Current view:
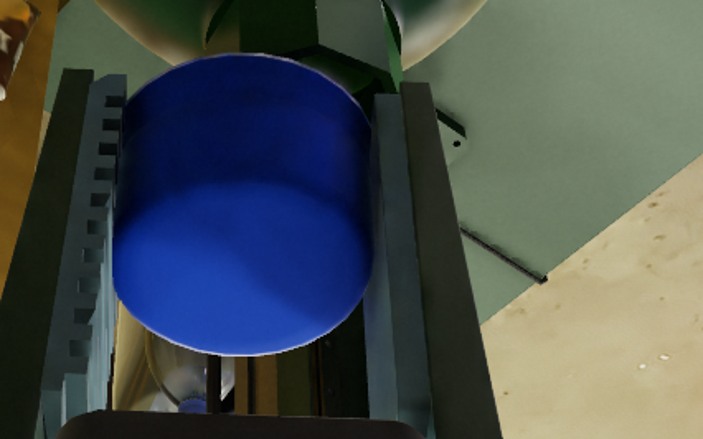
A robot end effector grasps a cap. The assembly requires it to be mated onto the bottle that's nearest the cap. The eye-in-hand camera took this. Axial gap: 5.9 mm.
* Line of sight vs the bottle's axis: 41 degrees
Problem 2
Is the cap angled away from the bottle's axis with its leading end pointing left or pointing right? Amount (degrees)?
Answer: 1 degree right
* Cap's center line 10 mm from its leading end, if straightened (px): [242, 215]
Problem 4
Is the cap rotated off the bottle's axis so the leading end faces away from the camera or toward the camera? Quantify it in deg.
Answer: 1 degree toward
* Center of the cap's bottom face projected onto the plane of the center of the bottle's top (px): [242, 123]
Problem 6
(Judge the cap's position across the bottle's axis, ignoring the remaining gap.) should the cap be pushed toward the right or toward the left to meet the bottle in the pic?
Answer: toward the right
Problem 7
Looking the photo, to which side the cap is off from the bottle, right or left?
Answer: Left
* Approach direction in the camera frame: [-0.03, -0.54, 0.84]
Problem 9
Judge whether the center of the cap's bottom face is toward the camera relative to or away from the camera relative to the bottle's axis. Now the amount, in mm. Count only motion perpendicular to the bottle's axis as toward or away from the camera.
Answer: 0.9 mm toward
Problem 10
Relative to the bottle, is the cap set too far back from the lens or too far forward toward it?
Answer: Too far forward toward the lens, 0.9 mm.
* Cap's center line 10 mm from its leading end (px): [241, 216]
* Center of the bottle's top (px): [307, 127]
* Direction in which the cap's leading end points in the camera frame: [-0.01, -0.56, 0.83]
